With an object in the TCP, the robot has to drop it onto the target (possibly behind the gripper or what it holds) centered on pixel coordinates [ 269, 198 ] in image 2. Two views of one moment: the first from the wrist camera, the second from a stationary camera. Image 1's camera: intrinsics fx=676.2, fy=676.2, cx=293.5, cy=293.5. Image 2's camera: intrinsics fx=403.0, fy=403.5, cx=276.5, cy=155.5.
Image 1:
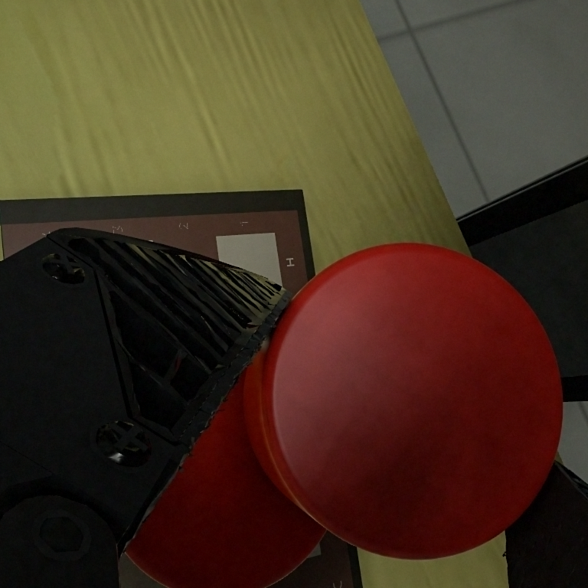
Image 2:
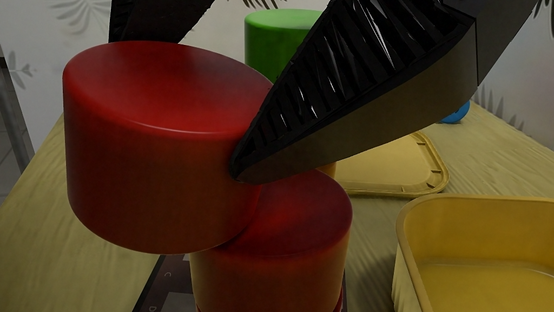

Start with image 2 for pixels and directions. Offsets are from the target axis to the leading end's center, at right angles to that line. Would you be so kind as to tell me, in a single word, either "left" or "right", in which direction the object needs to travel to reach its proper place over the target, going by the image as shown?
right
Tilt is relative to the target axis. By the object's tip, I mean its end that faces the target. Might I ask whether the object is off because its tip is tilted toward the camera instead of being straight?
No
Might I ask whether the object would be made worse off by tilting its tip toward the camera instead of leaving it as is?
No
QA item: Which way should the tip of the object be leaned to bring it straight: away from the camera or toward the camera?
The tip should be leaned 4° toward the camera.
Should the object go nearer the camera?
No
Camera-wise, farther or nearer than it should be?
Nearer
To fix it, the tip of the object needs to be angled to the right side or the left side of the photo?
It needs to be angled to the right side.
